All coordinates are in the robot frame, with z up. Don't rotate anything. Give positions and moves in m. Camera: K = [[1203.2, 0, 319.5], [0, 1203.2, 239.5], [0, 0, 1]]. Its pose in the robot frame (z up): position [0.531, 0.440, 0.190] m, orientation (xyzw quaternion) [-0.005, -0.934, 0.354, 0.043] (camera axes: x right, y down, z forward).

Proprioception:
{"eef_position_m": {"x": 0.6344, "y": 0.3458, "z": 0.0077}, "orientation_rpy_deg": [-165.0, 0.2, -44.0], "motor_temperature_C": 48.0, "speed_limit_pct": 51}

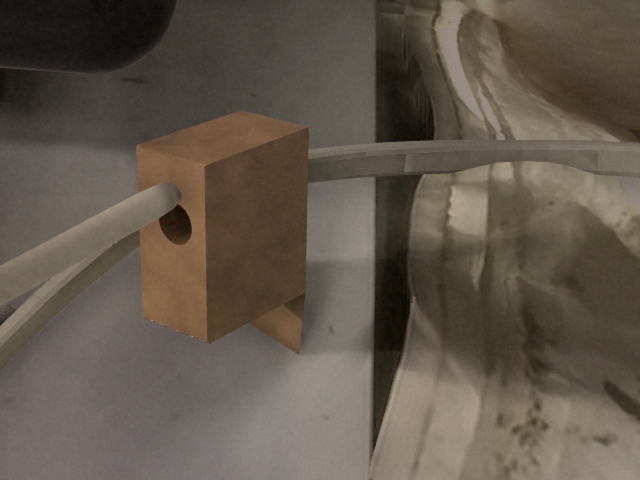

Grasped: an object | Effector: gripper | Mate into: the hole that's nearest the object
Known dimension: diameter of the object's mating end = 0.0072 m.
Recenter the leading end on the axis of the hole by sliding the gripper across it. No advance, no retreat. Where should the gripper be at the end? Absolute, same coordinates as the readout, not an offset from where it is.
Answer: {"x": 0.6352, "y": 0.3487, "z": -0.0006}
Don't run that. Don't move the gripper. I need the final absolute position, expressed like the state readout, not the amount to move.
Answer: {"x": 0.6344, "y": 0.3458, "z": 0.0077}
